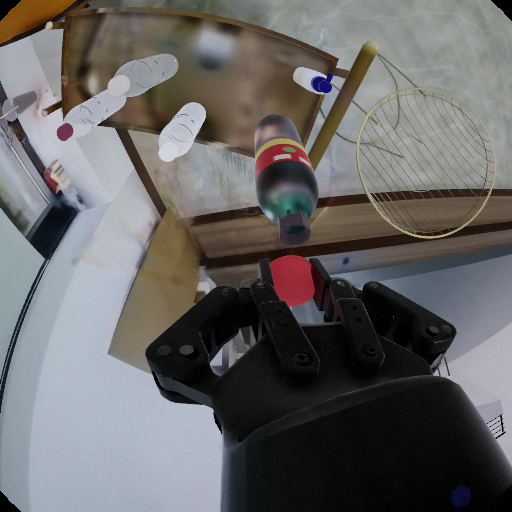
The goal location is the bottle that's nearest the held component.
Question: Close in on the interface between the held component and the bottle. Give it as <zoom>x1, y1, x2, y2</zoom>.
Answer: <zoom>230, 210, 340, 320</zoom>
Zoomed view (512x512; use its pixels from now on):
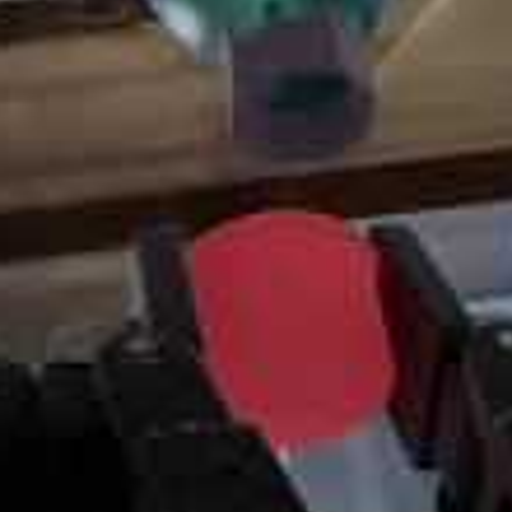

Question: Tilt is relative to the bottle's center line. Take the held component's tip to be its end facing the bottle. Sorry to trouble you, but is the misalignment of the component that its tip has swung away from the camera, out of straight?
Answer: Yes

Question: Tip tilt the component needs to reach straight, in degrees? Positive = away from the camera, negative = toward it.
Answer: -4°

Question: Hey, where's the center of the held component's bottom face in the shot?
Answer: (274, 284)

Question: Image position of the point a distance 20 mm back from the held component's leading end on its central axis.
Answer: (290, 393)

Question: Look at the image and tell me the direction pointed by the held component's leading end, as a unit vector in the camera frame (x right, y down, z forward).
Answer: [-0.03, -0.72, 0.69]

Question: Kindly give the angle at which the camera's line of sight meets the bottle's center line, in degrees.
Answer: 47 degrees

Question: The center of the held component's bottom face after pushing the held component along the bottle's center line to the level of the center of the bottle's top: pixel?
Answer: (252, 123)

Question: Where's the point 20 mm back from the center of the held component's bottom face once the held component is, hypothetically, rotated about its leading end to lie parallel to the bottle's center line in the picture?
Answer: (287, 398)
